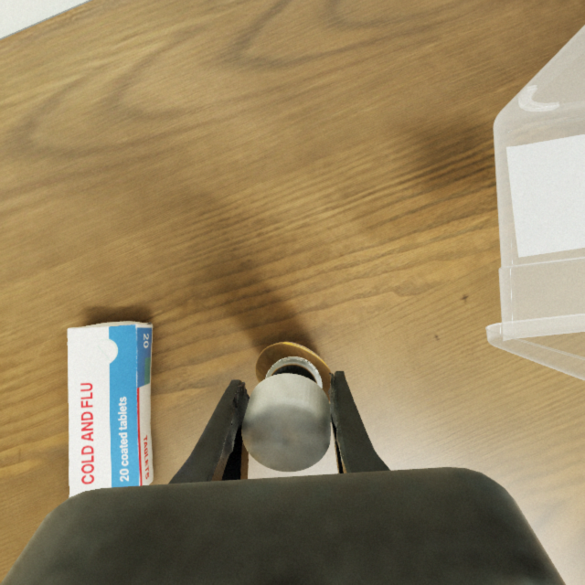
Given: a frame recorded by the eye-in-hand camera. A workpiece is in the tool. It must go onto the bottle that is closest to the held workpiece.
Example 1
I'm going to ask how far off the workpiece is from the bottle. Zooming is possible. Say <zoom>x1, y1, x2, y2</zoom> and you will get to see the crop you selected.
<zoom>220, 320, 370, 470</zoom>
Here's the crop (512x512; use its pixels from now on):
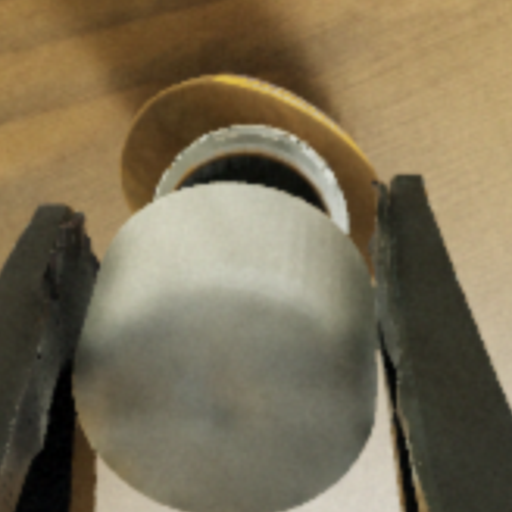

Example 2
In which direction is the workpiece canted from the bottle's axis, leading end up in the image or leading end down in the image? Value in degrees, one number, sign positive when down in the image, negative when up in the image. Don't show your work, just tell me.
-24

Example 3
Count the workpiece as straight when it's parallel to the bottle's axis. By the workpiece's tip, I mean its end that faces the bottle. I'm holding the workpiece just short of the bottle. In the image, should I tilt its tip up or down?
Down
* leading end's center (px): [235, 305]
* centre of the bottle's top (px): [245, 243]
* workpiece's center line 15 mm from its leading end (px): [222, 400]
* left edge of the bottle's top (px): [154, 242]
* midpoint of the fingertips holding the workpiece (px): [228, 216]
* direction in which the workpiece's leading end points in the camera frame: [0.07, -0.31, 0.95]

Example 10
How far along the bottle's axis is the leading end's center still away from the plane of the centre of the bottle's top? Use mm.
Unclear from nearly end-on: roughly 25 to 44 mm. A look from the side would settle it.
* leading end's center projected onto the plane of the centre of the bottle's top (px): [246, 245]
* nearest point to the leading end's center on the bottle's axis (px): [233, 302]
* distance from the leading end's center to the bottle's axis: 0 mm
